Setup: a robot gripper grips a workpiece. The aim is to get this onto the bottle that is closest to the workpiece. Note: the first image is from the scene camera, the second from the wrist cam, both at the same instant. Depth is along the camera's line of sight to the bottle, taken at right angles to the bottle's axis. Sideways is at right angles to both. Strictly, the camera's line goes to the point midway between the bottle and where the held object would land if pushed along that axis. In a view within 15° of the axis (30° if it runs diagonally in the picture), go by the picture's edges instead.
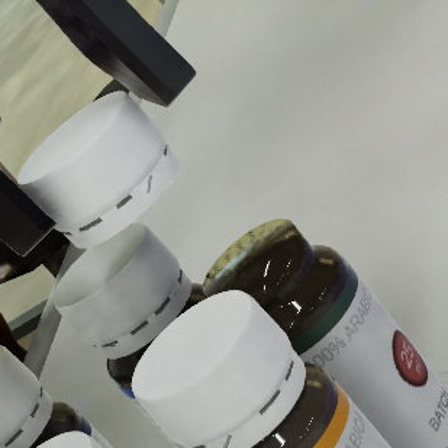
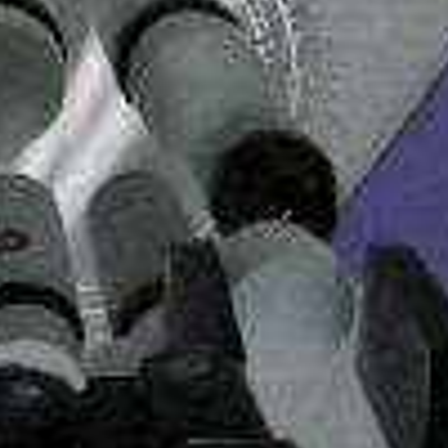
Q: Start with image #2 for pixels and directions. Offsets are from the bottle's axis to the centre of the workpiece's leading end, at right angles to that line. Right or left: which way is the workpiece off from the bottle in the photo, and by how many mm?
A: Left, 8.5 mm
